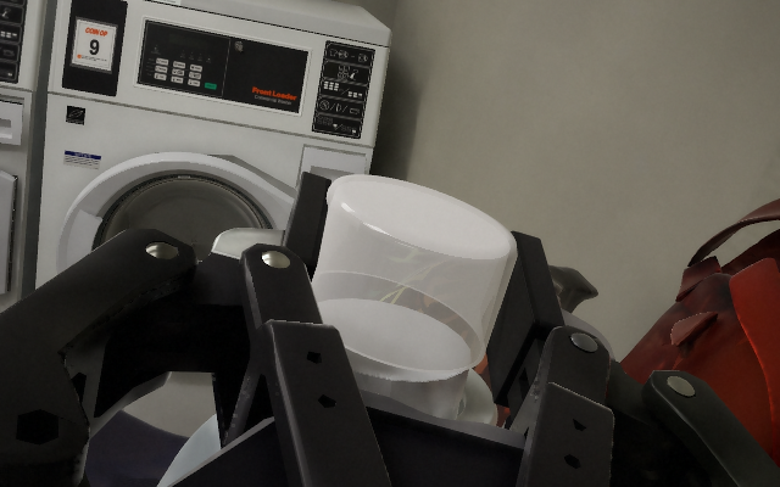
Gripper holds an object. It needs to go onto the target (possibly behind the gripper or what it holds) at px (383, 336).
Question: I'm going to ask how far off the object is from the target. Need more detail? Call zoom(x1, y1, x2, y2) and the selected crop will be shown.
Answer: zoom(200, 160, 520, 480)
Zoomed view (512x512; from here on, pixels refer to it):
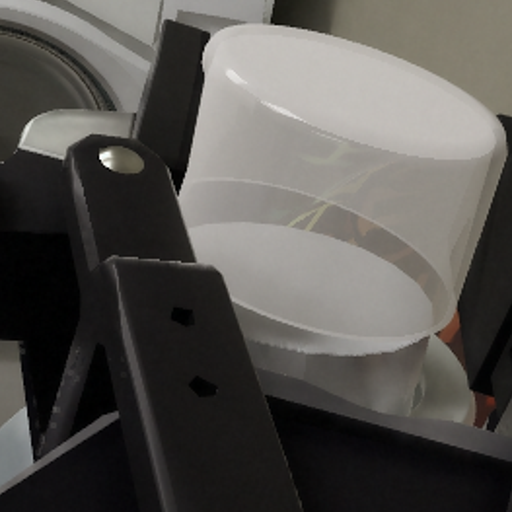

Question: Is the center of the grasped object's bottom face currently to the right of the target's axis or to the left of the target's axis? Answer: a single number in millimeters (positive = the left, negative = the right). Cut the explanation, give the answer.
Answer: 0

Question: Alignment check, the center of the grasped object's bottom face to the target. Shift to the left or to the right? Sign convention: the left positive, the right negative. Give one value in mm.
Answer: 0

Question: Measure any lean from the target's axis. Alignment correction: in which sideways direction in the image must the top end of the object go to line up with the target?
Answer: Left

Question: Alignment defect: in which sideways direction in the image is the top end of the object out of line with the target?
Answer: Right

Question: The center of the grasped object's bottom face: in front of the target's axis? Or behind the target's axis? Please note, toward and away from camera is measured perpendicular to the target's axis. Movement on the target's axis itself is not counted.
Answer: Behind

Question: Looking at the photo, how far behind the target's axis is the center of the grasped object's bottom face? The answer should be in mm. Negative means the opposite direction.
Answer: 4

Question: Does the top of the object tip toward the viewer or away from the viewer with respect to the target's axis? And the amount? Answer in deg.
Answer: 0 degrees

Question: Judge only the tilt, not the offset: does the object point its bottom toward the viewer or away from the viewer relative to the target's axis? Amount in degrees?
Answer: 0 degrees

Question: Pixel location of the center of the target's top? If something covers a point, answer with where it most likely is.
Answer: (293,282)

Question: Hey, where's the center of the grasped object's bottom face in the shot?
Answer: (303,253)

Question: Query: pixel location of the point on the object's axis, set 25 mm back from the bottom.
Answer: (358,92)

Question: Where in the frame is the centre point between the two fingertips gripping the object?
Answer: (331,125)

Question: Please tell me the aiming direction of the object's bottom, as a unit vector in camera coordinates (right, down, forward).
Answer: [-0.30, 0.90, 0.32]

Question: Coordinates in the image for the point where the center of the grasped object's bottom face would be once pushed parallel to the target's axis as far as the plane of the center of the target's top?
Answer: (298,271)

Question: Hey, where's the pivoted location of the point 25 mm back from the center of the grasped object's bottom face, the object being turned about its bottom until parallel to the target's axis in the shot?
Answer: (340,87)
